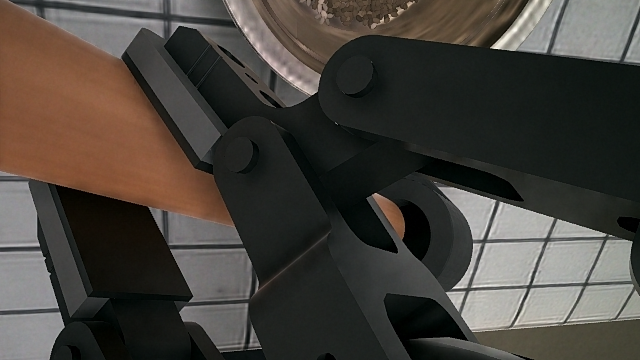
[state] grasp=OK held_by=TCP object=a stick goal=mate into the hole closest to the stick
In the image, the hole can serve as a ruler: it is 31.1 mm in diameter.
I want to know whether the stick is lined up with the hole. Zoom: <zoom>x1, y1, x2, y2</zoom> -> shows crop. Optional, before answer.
<zoom>290, 130, 470, 310</zoom>
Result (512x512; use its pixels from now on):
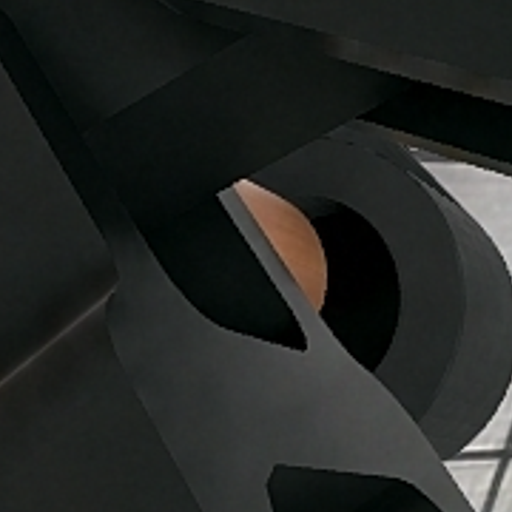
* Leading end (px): [246, 281]
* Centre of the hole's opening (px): [295, 300]
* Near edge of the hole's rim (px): [394, 336]
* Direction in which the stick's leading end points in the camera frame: [0.52, 0.24, 0.82]
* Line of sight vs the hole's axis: 24 degrees
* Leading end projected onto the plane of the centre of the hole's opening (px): [248, 281]

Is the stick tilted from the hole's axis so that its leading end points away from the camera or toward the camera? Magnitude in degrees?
0 degrees

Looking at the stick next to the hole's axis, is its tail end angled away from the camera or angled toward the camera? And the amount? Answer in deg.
0 degrees

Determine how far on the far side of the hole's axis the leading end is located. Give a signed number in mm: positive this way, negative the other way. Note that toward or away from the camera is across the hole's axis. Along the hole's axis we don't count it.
8
